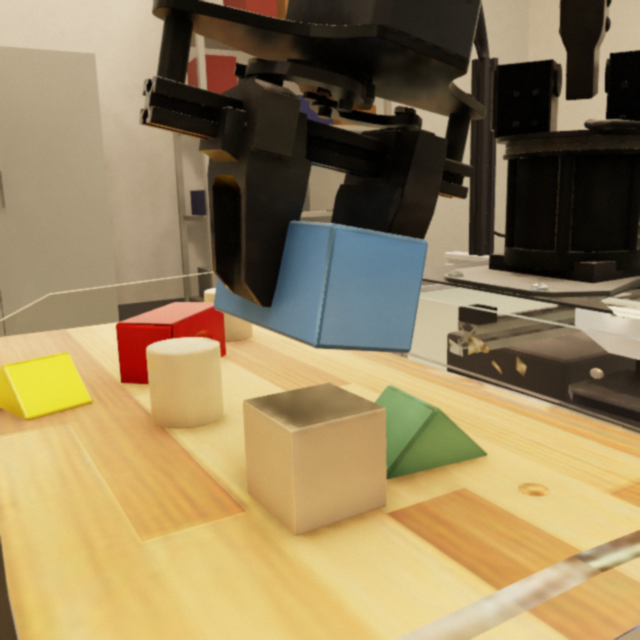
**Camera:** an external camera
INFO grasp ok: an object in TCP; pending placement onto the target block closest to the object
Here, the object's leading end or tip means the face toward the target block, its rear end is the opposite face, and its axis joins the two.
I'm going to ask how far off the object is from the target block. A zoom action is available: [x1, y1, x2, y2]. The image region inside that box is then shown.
[160, 100, 480, 420]
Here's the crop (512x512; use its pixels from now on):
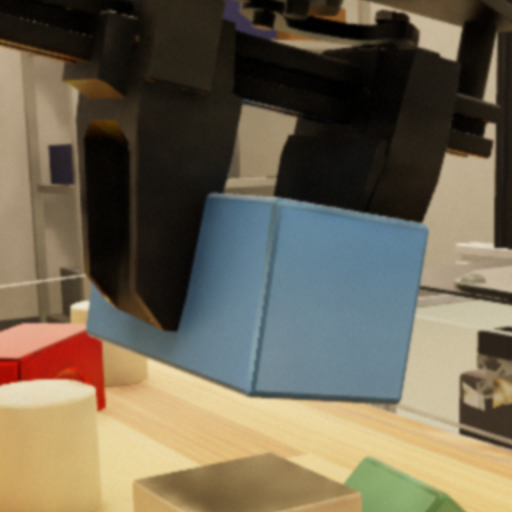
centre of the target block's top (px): [243, 484]
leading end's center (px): [227, 367]
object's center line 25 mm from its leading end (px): [248, 223]
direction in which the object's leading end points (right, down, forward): [-0.14, 0.98, 0.10]
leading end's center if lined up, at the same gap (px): [239, 371]
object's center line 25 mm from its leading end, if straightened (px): [222, 222]
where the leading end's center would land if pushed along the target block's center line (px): [231, 478]
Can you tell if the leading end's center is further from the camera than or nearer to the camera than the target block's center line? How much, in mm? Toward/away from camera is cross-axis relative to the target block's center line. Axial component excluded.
further, 4 mm
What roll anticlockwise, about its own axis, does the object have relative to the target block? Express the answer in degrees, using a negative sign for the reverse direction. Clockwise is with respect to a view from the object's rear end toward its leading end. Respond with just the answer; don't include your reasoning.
1
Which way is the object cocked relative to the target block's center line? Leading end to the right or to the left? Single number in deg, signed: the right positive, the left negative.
-10
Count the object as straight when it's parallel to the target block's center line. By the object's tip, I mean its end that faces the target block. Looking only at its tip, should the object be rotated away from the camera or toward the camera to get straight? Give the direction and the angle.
Away from the camera, 5°
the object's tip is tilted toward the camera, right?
yes
